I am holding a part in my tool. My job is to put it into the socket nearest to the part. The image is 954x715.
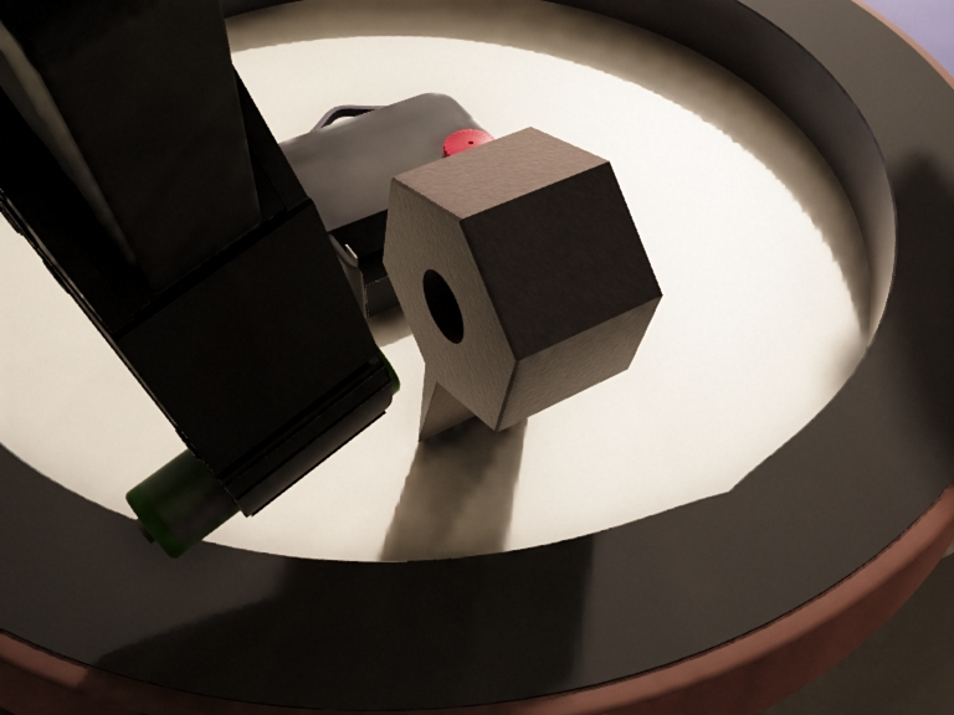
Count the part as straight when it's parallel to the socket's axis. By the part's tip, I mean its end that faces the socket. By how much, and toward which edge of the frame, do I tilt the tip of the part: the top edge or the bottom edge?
13° toward the bottom edge
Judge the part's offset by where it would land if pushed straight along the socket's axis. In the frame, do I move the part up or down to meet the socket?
up
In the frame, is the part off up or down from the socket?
down
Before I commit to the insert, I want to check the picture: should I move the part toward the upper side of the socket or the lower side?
Move it toward the upper side in the picture.
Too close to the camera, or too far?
Too close.
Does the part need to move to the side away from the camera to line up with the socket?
Yes
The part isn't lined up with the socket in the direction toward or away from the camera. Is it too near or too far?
Too near
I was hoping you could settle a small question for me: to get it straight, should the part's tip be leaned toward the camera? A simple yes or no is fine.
No
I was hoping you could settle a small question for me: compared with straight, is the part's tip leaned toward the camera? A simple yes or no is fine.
Yes
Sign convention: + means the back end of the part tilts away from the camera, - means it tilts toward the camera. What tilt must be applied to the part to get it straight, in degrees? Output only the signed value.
-6
